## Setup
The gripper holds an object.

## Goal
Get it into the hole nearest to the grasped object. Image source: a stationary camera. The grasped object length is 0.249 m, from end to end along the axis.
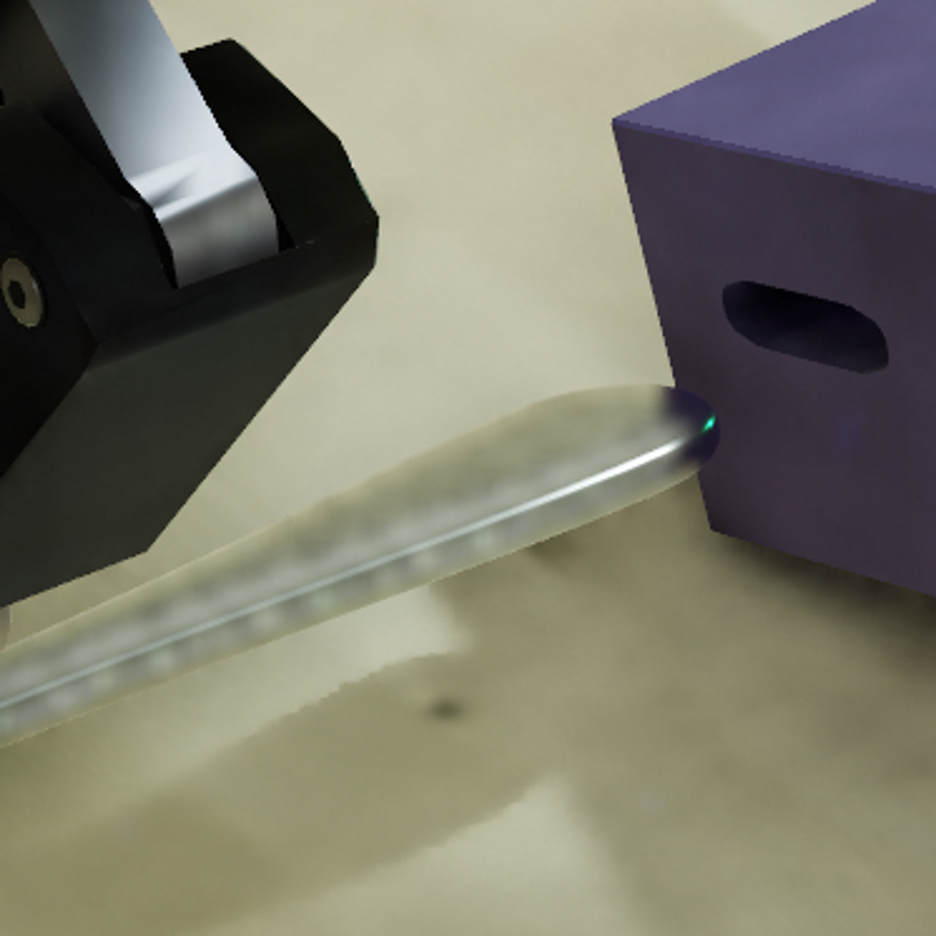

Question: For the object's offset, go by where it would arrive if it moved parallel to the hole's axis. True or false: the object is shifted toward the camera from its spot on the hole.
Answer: False
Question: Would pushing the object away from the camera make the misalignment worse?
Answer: Yes
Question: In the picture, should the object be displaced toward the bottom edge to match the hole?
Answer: No
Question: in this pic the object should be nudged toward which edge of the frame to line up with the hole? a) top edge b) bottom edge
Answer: a
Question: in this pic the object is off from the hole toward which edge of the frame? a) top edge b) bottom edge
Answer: b
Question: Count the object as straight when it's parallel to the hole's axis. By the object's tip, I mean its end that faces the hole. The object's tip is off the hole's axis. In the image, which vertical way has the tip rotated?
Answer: Down
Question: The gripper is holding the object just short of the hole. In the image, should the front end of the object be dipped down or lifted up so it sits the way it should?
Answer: up
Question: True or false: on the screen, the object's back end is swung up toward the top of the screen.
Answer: True
